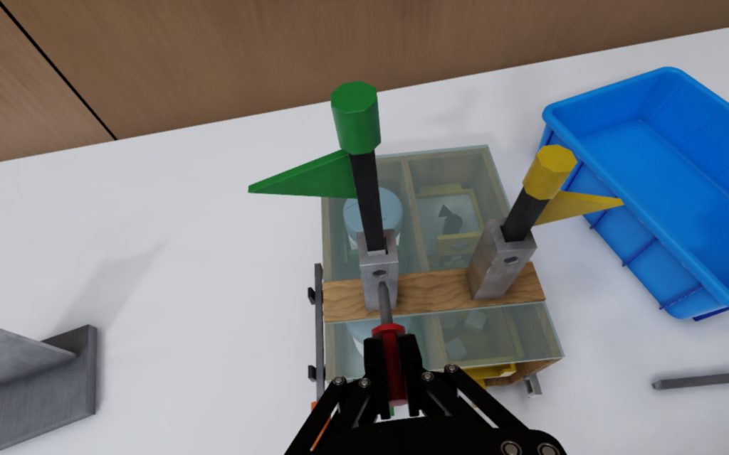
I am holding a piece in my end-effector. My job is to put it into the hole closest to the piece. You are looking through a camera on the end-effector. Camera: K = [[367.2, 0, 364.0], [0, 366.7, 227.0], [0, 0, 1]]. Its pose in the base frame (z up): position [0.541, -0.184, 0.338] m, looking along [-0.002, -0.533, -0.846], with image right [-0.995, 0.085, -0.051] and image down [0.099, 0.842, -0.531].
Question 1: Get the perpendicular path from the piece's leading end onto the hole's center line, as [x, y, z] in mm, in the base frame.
[0.8, 0.0, 4.1]
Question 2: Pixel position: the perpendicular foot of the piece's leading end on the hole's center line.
(380, 279)
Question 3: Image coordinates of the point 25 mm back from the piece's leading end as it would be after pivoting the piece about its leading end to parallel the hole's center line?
(387, 328)
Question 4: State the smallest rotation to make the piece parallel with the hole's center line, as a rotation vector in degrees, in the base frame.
[-7, 0, 0]
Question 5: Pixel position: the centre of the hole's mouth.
(379, 273)
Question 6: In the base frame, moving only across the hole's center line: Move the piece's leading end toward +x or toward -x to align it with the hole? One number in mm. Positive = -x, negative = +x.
-0.8
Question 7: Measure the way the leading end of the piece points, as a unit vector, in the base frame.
[0.00, -0.99, -0.12]
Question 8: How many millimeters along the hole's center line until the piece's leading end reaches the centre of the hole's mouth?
3.3 mm
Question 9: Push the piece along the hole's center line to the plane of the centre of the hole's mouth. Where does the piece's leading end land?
(381, 276)
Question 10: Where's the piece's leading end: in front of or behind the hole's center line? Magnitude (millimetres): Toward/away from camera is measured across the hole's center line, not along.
4.1 mm behind
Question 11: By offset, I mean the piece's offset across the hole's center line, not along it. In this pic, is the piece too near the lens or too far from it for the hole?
Too far
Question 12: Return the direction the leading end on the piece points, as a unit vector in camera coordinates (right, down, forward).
[-0.08, -0.77, 0.63]
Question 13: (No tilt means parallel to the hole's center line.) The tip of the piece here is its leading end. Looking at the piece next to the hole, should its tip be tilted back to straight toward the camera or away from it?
Its tip should be tilted back toward the camera.
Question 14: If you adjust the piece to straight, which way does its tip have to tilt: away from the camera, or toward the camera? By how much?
Toward the camera, 7 degrees
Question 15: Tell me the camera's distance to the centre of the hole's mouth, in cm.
19.6 cm
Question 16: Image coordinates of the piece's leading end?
(381, 282)
